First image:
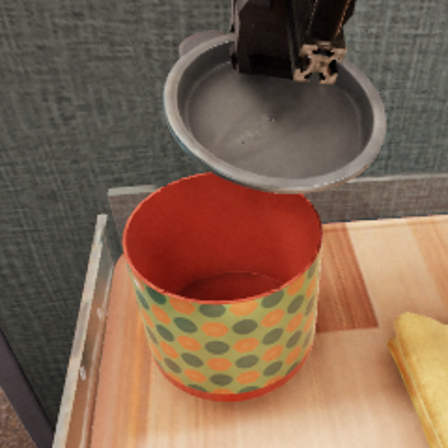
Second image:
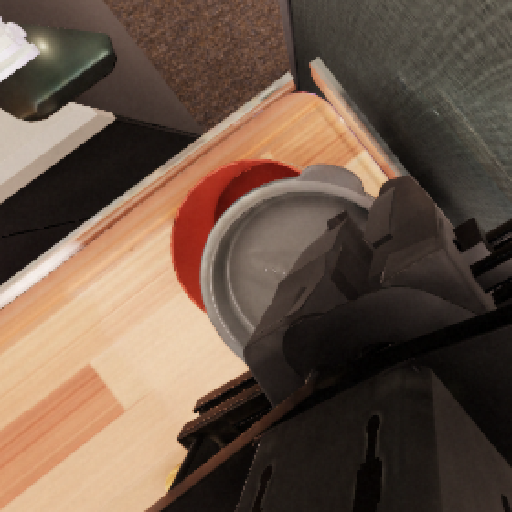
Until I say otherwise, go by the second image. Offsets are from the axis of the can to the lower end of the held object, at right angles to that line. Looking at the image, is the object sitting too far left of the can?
No
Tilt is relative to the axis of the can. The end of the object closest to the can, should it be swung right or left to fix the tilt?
It should be swung left.
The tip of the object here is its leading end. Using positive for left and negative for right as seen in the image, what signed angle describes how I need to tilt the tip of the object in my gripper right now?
8°
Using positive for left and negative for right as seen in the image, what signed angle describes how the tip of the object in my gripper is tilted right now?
-8°
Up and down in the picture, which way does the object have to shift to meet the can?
Up
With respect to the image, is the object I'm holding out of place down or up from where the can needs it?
down
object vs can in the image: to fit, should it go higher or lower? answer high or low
high
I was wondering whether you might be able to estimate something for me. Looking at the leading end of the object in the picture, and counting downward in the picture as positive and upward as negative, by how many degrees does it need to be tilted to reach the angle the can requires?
+13°
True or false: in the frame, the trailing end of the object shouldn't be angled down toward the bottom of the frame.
True
